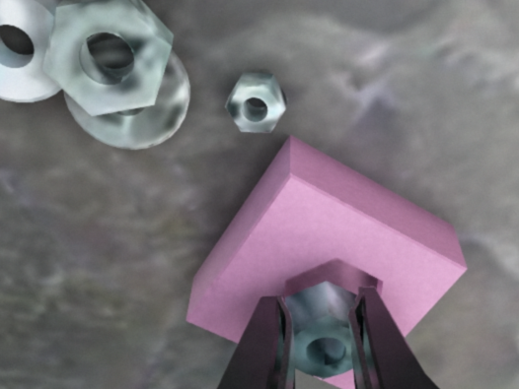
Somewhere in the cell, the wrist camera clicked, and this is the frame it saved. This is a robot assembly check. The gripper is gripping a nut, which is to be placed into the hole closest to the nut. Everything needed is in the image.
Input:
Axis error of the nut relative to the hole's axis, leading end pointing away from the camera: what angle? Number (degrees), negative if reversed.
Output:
-5
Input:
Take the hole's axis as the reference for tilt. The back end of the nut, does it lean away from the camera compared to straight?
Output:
Yes
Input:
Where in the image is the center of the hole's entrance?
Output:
[332, 303]
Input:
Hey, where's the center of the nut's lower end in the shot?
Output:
[323, 311]
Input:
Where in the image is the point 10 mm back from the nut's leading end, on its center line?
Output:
[325, 347]
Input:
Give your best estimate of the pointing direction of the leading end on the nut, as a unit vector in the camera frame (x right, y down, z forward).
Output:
[-0.06, -0.62, 0.78]
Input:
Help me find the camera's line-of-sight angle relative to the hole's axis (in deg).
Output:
39
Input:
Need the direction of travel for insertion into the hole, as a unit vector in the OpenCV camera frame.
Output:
[-0.05, -0.55, 0.83]
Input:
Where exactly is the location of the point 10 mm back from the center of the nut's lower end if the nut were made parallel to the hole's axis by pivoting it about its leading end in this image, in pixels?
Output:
[325, 344]
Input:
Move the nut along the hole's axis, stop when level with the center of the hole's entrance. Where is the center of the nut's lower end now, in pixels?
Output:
[323, 303]
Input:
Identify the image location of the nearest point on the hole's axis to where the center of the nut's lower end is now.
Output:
[332, 311]
